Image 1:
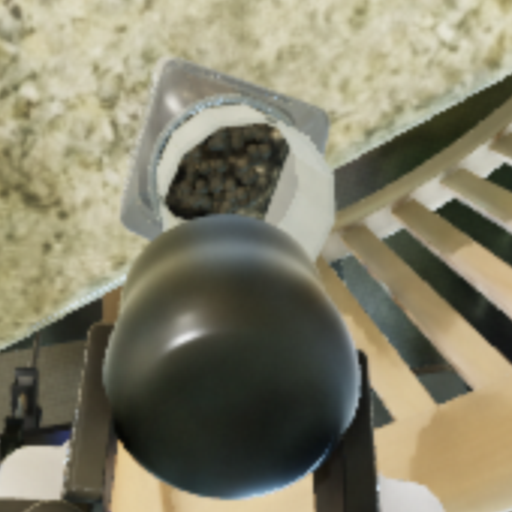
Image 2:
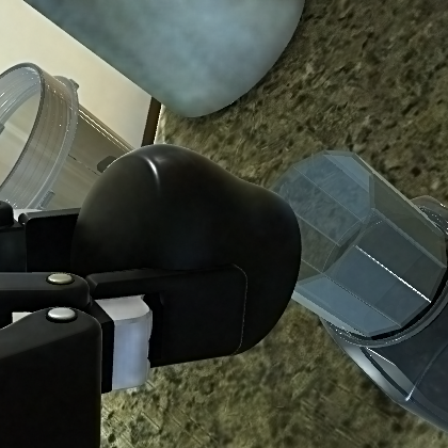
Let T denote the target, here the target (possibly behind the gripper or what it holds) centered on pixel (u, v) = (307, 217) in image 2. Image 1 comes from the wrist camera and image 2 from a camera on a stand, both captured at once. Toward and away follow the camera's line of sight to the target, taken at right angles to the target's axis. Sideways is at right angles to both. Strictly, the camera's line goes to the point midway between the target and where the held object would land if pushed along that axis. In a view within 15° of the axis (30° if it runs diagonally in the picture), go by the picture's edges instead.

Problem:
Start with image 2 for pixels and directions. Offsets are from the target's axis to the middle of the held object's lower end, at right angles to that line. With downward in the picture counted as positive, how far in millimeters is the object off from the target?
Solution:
+22 mm

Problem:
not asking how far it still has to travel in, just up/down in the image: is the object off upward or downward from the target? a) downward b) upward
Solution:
a

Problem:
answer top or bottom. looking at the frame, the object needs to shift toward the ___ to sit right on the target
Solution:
top

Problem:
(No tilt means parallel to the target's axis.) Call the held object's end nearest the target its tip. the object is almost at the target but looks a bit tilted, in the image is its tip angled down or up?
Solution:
its tip is angled up.

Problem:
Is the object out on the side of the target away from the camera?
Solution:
Yes
